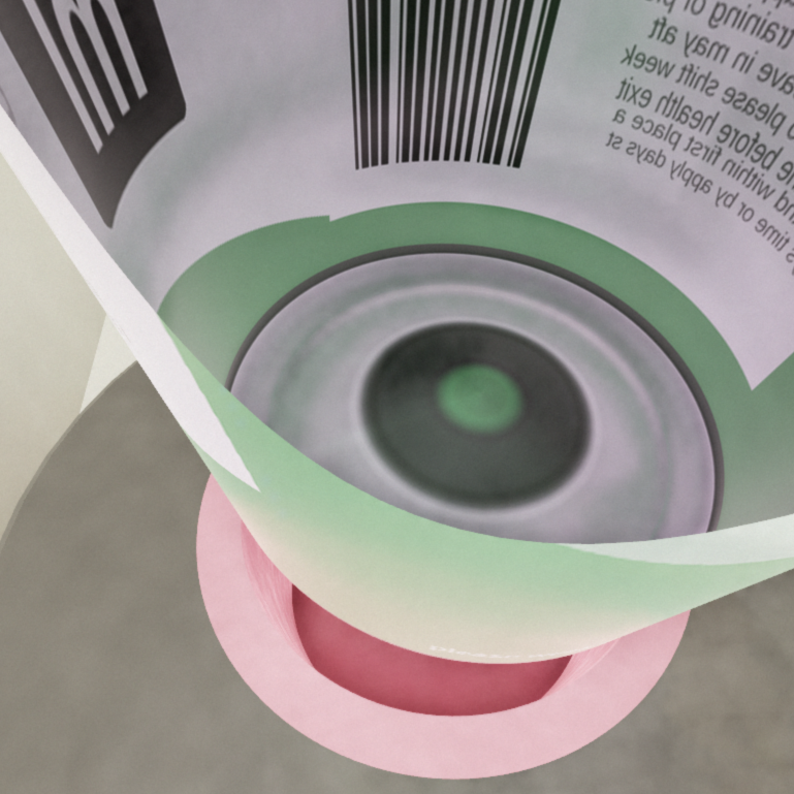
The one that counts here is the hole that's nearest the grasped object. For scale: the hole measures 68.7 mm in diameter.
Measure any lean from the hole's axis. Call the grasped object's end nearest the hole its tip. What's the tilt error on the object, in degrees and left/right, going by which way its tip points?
4.3° left
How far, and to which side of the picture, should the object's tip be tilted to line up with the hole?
4.3° to the right
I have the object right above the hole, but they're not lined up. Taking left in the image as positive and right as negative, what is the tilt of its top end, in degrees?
-4.3°
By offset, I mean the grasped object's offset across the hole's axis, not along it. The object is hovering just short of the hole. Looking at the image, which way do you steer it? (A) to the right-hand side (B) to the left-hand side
B
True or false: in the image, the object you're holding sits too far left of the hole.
False
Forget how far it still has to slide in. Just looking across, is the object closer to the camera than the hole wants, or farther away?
farther away
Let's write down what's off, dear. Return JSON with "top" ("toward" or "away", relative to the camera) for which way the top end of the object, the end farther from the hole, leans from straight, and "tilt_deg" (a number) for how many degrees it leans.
{"top": "toward", "tilt_deg": 3.5}
